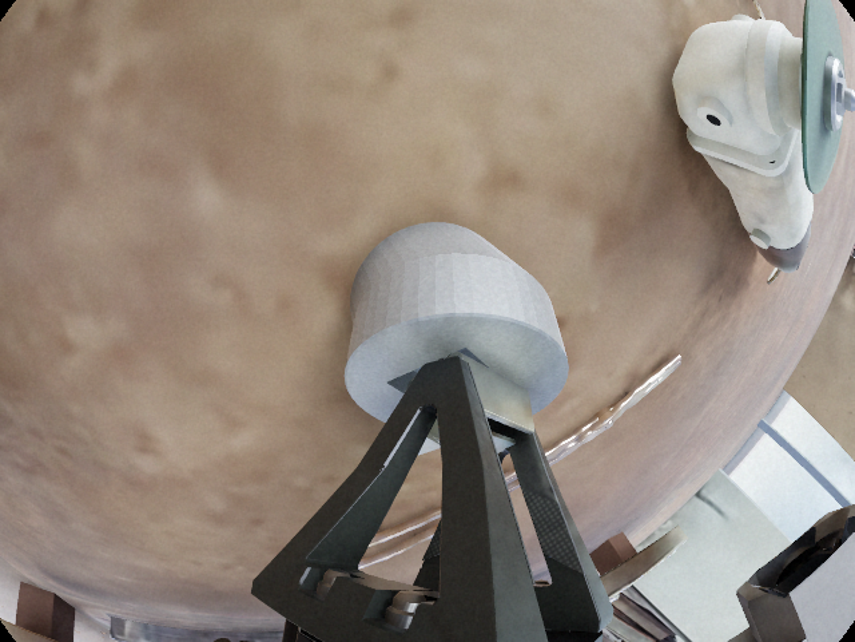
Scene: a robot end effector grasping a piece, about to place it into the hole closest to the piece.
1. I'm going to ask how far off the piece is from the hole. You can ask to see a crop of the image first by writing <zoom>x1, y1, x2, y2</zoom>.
<zoom>350, 240, 620, 510</zoom>
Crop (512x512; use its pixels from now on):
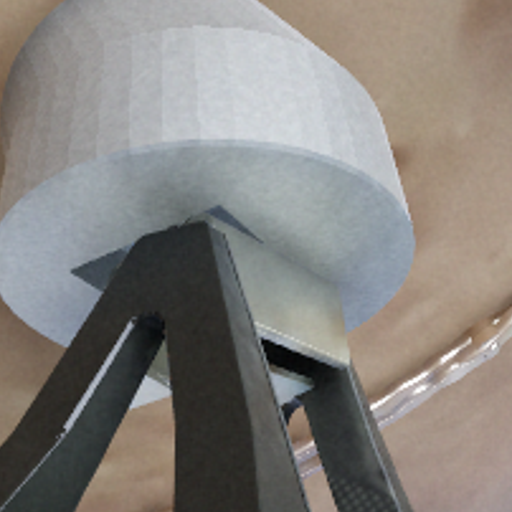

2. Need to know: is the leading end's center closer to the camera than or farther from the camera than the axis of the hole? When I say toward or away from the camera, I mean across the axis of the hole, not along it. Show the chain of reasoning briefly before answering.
Leading end at (224, 273), hole at (203, 287)
Gap along the axis ≈ 0.7 mm
Pushed straight in, it lands at (223, 269)
Its miss has a component of 16.0 px closer to the camera
Scale that way ≈ 2.91 px/mm
Offset = 16.0 / 2.91 = 5.5 mm
Answer: Closer

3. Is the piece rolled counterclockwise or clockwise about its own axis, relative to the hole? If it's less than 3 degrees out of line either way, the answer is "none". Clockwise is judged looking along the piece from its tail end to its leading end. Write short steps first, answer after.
Across its leading end, its midline runs from (176, 298) to (277, 244)
Matched to the hole, that would run from (168, 293) to (284, 249)
So it's rolled about 11° counterclockwise
Answer: Counterclockwise

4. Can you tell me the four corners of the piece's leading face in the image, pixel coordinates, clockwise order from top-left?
(108, 267), (208, 205), (333, 276), (235, 323)

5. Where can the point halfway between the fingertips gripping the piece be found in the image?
(250, 285)

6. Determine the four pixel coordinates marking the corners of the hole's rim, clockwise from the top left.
(67, 271), (219, 204), (327, 298), (191, 345)

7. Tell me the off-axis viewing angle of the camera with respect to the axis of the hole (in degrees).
59 degrees

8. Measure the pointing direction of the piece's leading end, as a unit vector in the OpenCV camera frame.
[0.02, -0.76, 0.65]

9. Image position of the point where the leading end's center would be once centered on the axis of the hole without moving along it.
(203, 290)
